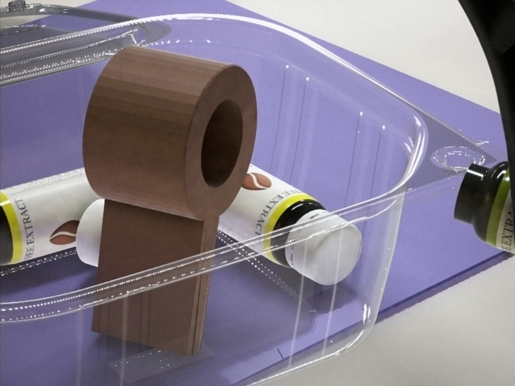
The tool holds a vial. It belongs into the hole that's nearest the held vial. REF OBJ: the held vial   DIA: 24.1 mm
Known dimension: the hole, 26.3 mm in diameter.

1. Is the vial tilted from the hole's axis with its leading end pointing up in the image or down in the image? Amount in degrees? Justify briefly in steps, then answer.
Leading end at (464, 191)
10 mm back along its center line: (499, 202)
If it were straight, that would be at (498, 198)
The difference has a component of 3.5 px down in the image
At about 3.7 px/mm, that's 3.5 / 3.7 = 0.9 mm
Its tail end leans asin(0.9 / 10) = 5° that way, so its leading end points up in the image
Answer: 5° up
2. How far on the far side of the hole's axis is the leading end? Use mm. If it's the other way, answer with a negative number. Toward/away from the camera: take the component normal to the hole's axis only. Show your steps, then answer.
Leading end at (464, 191), hole at (222, 143)
Gap along the axis ≈ 74.8 mm
Pushed straight in, it lands at (220, 140)
Its miss has a component of 3.0 px towards the camera
Scale that way ≈ 1.46 px/mm
Offset = 3.0 / 1.46 = 2.1 mm
Answer: -2.1
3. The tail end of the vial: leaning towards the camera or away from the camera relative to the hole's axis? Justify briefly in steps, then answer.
Leading end at (464, 191)
10 mm back along its center line: (499, 202)
If it were straight, that would be at (498, 198)
The difference has a component of 1.3 px away from the camera
At about 1.07 px/mm, that's 1.3 / 1.07 = 1.2 mm
Its tail end leans asin(1.2 / 10) = 7° that way, so its leading end points towards the camera
Answer: away
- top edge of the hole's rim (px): (231, 98)
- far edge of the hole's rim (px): (240, 147)
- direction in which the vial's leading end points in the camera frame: [-0.91, -0.30, 0.28]
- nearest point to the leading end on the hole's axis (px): (465, 195)
